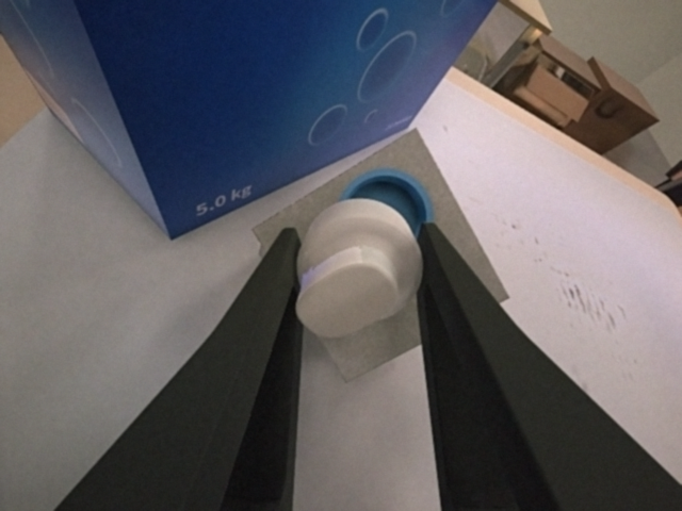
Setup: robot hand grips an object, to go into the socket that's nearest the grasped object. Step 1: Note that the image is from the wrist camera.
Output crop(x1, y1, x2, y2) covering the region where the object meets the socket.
crop(250, 100, 490, 340)
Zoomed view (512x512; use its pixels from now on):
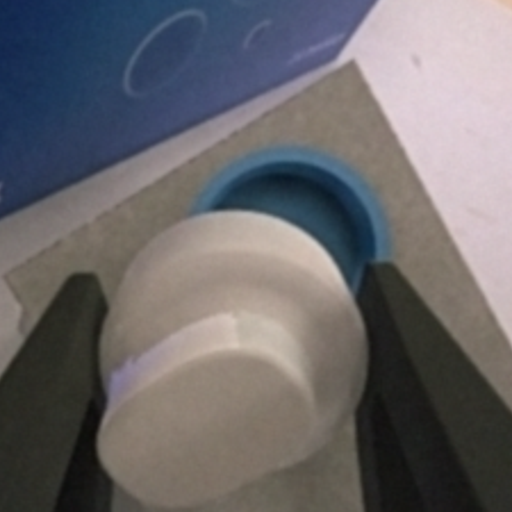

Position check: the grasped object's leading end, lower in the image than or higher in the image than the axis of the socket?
Lower

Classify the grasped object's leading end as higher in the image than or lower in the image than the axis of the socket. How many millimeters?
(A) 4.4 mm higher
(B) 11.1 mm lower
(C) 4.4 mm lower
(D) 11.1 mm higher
B

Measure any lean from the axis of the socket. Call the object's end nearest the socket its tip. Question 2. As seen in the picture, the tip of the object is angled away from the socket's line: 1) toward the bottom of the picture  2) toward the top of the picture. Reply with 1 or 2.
2

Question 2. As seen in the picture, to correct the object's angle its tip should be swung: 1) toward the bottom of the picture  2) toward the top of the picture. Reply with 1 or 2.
1

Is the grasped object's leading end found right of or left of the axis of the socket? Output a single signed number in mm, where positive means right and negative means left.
-10.9

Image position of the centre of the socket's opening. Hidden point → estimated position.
(284, 253)

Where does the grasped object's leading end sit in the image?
(231, 324)

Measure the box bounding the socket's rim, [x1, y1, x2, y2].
[195, 161, 376, 342]

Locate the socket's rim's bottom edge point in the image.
(283, 342)

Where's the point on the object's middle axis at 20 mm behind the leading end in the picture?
(232, 402)

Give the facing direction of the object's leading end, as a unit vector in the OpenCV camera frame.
[0.05, -0.45, 0.89]

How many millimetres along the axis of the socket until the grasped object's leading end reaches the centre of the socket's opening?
Unclear when looking along the axis: probably 31 to 44 mm. A look from the side would settle it.

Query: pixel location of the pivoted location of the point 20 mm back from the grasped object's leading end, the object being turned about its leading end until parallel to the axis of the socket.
(232, 342)

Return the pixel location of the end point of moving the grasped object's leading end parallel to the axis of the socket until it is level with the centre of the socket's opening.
(229, 308)
